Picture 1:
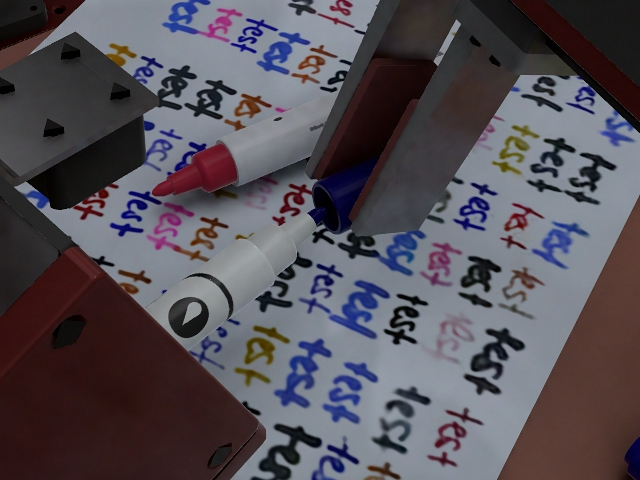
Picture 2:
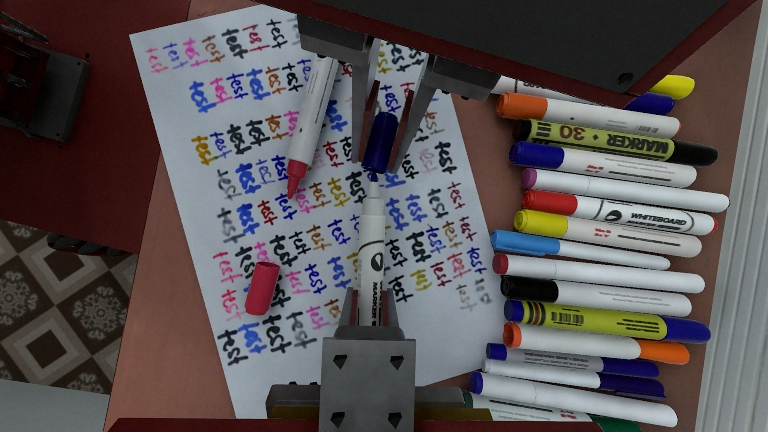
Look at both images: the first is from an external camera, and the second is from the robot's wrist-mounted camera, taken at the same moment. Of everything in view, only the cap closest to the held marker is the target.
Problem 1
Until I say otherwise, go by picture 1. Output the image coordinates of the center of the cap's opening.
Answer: (326, 209)
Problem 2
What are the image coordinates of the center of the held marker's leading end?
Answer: (326, 208)
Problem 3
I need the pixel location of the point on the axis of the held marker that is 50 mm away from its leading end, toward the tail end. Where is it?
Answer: (191, 310)
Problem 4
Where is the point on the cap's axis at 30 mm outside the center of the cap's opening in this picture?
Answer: (232, 250)
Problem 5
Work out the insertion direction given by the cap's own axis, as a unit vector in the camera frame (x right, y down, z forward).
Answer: [0.85, -0.39, 0.35]
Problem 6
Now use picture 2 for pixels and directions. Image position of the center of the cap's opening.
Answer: (373, 170)
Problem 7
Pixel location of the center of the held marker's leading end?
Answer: (374, 171)
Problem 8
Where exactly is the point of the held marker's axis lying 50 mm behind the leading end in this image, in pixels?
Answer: (371, 252)
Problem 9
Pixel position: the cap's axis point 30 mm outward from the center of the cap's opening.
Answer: (360, 217)
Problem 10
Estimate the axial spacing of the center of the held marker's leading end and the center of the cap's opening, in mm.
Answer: 0.3 mm
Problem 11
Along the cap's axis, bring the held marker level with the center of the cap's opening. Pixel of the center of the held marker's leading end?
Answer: (374, 170)
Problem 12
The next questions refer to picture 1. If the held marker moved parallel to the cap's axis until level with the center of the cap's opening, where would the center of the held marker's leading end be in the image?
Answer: (327, 208)
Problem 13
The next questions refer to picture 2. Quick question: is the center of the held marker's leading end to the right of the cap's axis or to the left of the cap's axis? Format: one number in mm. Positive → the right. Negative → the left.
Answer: 0.6
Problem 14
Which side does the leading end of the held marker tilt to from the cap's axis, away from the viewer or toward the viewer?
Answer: toward
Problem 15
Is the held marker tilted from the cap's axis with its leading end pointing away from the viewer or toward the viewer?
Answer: toward
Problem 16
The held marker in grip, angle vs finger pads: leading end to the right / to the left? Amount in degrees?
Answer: 0°
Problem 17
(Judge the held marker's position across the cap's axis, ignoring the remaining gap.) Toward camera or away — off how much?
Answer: 1.0 mm toward the camera.
